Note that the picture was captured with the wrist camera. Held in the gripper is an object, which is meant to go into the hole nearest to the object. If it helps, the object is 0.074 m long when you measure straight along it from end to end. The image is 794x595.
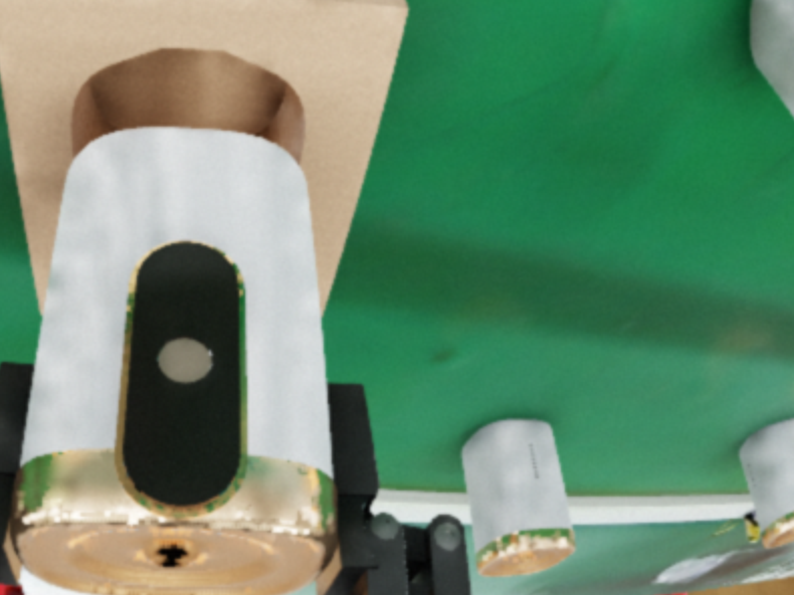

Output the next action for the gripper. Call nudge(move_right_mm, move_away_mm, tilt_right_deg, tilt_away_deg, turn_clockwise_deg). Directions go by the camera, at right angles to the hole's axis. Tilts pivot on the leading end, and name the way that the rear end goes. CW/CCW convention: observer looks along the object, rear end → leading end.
nudge(0.1, -0.2, 0, -2, 0)
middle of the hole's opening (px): [186, 152]
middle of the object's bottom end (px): [184, 211]
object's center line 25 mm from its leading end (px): [181, 311]
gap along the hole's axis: 18 mm
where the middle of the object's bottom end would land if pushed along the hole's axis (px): [186, 153]
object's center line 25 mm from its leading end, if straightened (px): [181, 308]
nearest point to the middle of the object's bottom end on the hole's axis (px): [185, 210]
